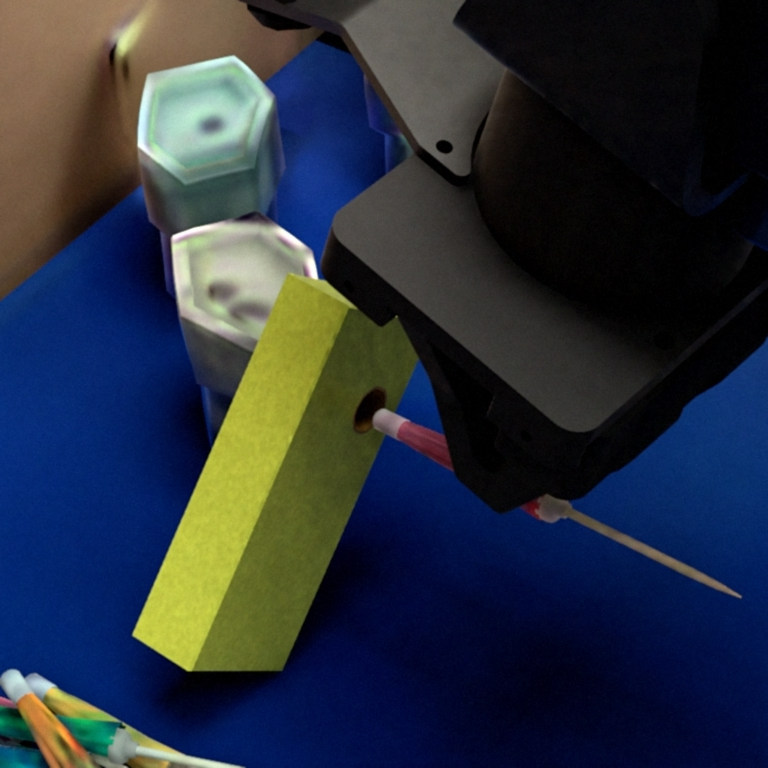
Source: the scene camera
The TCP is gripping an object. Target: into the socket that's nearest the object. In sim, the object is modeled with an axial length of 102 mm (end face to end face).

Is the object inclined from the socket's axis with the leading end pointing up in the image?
No
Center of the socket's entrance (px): (369,410)
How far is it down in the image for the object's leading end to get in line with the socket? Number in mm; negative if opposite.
-1
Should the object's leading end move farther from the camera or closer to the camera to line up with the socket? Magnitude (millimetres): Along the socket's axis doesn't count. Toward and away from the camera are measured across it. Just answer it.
Closer, 2 mm
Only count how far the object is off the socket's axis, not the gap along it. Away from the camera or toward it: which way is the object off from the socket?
away
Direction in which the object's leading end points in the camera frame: [-0.75, -0.36, 0.55]
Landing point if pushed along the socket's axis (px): (371,414)
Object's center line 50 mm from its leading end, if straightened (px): (549,513)
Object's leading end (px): (376,417)
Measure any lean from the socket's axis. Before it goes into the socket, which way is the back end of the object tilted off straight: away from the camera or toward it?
The back end is tilted 4° toward the camera.
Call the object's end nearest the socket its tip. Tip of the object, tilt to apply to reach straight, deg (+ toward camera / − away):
4°
